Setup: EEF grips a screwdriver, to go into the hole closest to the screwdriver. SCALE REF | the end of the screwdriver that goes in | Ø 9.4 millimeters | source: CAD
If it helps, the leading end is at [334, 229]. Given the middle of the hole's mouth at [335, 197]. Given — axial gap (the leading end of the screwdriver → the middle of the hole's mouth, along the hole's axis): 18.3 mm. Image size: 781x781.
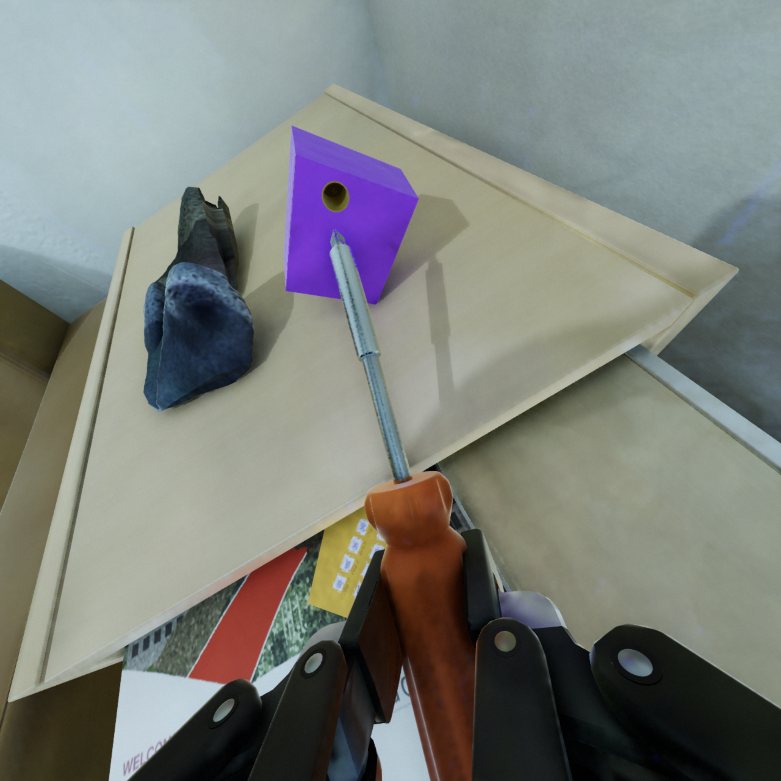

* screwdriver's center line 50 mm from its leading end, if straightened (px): [354, 312]
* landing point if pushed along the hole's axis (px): [329, 207]
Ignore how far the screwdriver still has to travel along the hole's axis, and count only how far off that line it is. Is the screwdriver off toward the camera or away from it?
away
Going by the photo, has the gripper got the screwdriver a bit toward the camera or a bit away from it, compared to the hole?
A bit away from the camera, 3.5 mm.
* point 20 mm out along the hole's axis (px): [342, 220]
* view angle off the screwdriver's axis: 46°
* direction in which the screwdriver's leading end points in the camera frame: [-0.27, -0.94, 0.19]
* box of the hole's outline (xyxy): [323, 182, 347, 210]
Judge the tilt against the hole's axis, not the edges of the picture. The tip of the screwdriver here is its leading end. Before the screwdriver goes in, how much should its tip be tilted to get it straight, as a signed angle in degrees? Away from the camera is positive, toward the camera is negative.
+19°
